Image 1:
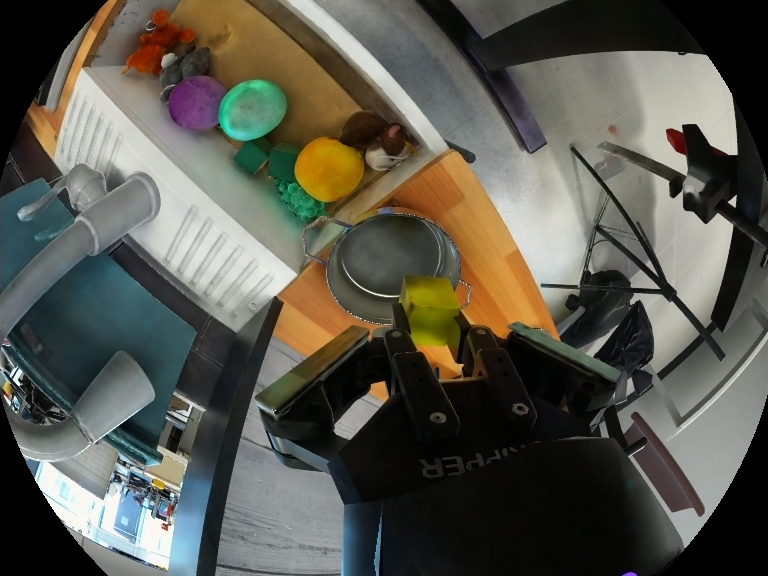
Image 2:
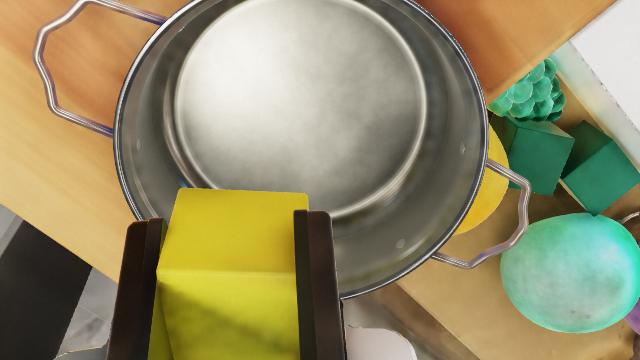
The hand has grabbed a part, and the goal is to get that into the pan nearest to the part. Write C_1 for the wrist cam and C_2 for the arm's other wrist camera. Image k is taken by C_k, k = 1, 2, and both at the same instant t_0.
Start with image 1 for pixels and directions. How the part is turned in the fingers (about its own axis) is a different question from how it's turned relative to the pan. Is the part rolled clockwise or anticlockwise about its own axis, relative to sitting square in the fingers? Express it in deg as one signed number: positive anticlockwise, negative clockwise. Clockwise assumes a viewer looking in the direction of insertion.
-7
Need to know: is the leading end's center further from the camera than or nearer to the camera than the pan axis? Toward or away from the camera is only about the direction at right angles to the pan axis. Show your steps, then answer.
Image 1: leading end at [421, 295], pan at [394, 277]
Image 2: leading end at [242, 245], pan at [303, 160]
Let g be the gap along the axis, d the offset away from image 1's camera, and s the offset to the right in image 1
s ≈ 16.0 mm
In image 1 it looks 13.9 mm out along the axis: 0.57 g + 0.82 d - 0.06 s = 13.9
In image 2 it looks 18.8 mm out along the axis: 0.47 g - 0.86 d + 0.19 s = 18.8
Solving: g = 29.4 mm, d = -2.3 mm
Answer: Nearer
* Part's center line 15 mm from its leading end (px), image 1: [425, 311]
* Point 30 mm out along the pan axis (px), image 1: [397, 304]
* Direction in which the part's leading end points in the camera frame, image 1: [-0.05, -0.59, 0.81]
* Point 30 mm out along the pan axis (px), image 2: [306, 222]
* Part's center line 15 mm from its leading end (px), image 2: [238, 287]
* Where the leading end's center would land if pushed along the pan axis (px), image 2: [248, 182]
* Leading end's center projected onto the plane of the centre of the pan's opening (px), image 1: [415, 270]
